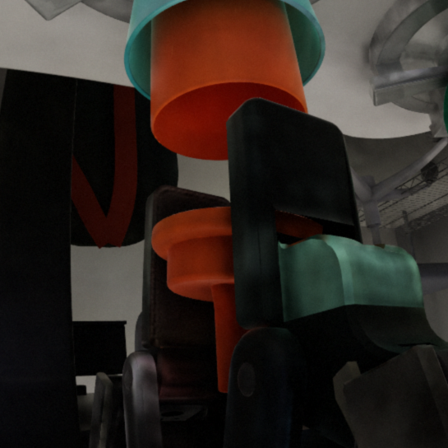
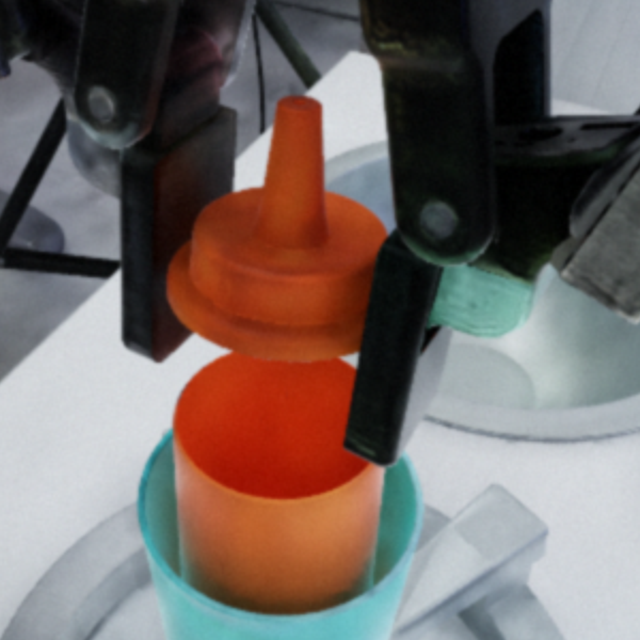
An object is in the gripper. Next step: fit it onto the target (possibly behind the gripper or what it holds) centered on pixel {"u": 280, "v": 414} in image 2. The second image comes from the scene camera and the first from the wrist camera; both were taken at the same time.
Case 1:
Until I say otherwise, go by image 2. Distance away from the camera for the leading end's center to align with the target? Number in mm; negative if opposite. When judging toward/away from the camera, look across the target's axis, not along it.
0
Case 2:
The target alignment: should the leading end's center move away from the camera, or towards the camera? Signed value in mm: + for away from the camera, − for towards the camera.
0
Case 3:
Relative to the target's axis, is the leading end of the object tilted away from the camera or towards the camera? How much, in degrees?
Towards, 8°
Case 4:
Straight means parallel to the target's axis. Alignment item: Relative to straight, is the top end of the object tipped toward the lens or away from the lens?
The top end is tipped 8° away from the lens.
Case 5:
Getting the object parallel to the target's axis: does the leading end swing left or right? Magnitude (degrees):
Right, 1°
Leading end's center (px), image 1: (241,239)
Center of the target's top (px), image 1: (230,127)
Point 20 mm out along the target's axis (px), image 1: (239,211)
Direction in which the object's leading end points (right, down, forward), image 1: [0.05, -0.94, 0.33]
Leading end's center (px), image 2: (287,291)
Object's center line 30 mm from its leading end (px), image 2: (299,102)
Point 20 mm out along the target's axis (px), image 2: (284,322)
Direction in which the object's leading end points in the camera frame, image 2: [-0.05, 0.90, 0.44]
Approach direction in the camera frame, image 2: [-0.02, 0.82, 0.57]
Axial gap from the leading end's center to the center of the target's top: 26 mm
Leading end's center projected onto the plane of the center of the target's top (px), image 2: (282,413)
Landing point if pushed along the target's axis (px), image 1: (228,126)
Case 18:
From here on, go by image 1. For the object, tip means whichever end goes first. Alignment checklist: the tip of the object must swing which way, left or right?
left
